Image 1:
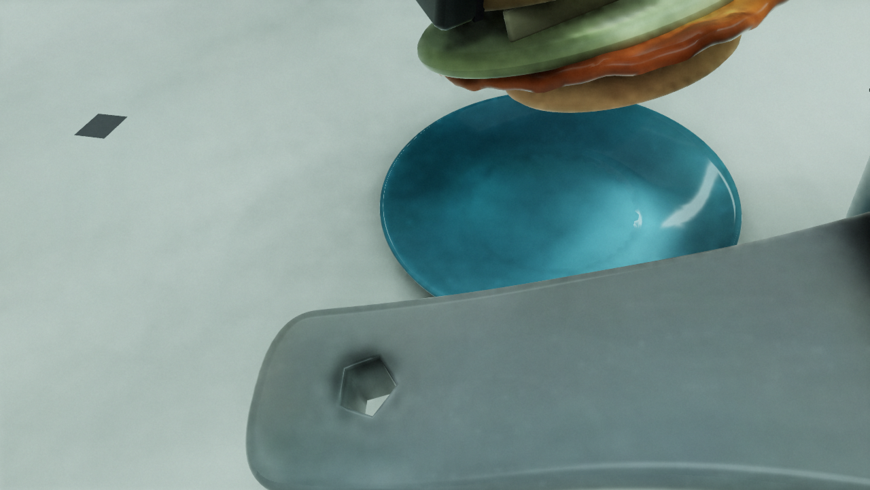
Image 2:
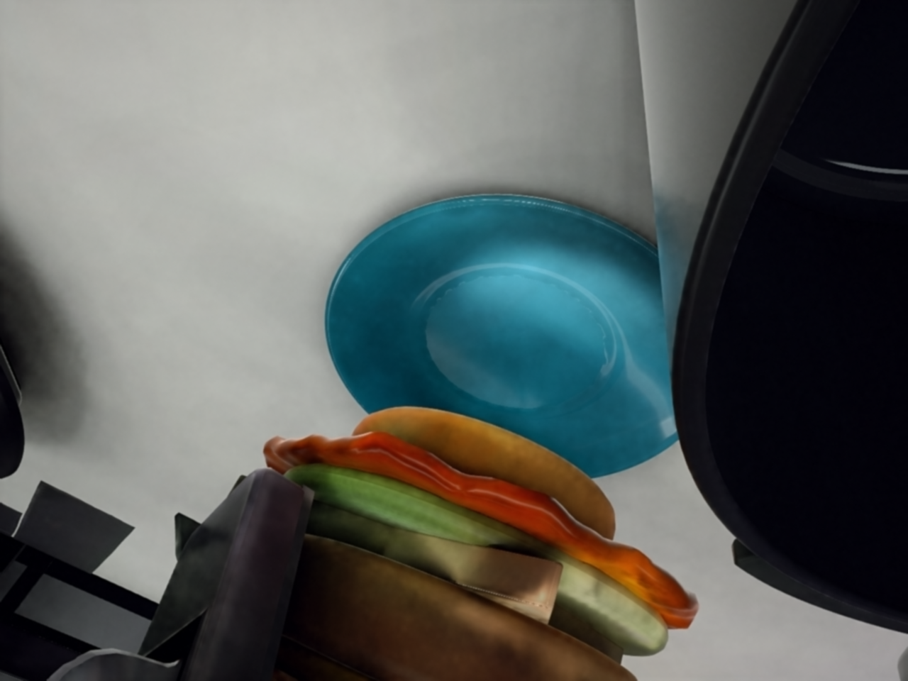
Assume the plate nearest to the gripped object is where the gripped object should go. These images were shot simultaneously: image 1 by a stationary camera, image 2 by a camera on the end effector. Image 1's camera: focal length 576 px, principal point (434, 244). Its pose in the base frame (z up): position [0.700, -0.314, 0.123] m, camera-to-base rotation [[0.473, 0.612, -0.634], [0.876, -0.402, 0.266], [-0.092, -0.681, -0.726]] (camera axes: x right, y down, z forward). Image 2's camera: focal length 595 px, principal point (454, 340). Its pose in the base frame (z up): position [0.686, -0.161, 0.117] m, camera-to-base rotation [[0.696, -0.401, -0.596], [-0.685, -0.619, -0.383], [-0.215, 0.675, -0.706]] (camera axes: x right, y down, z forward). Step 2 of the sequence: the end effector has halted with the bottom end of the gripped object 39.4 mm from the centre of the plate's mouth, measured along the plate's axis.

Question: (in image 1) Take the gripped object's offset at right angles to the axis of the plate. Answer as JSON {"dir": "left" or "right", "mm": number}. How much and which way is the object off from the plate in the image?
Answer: {"dir": "right", "mm": 13.3}
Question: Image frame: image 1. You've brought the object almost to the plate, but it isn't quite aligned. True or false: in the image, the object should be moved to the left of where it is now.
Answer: True
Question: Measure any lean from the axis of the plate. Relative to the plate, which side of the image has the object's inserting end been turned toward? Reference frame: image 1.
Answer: Right
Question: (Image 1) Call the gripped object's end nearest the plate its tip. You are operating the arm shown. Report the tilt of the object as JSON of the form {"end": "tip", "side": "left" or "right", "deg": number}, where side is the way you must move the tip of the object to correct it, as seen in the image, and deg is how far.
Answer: {"end": "tip", "side": "left", "deg": 14}
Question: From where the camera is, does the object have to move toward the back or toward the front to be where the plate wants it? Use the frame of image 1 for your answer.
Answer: back
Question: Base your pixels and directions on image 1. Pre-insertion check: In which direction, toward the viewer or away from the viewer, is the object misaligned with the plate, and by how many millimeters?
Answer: Toward the viewer, 1.0 mm
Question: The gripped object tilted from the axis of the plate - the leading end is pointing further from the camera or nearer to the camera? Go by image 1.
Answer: Nearer
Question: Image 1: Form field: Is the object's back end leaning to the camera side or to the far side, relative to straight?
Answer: The back end leans 9° to the far side.
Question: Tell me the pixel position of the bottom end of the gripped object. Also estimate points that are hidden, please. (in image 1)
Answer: (616, 66)
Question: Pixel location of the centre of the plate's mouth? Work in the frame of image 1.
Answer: (549, 187)
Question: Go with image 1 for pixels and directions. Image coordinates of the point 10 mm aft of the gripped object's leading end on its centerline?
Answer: (611, 22)
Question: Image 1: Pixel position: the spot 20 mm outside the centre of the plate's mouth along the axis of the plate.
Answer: (553, 129)
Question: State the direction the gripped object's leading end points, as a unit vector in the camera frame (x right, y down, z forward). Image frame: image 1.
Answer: [0.29, 0.79, 0.54]
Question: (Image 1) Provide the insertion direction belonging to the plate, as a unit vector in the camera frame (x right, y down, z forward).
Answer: [0.09, 0.68, 0.73]
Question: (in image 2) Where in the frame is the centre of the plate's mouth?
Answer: (509, 371)
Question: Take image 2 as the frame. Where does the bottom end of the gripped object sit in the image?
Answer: (485, 468)
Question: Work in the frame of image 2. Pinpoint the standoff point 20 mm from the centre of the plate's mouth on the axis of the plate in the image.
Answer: (496, 432)
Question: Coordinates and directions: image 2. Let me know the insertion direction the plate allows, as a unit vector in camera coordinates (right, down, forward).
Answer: [0.22, -0.67, 0.71]
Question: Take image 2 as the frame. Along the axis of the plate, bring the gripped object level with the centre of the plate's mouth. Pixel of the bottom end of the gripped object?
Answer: (514, 334)
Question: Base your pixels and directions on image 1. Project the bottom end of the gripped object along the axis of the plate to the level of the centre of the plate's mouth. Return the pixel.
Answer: (597, 193)
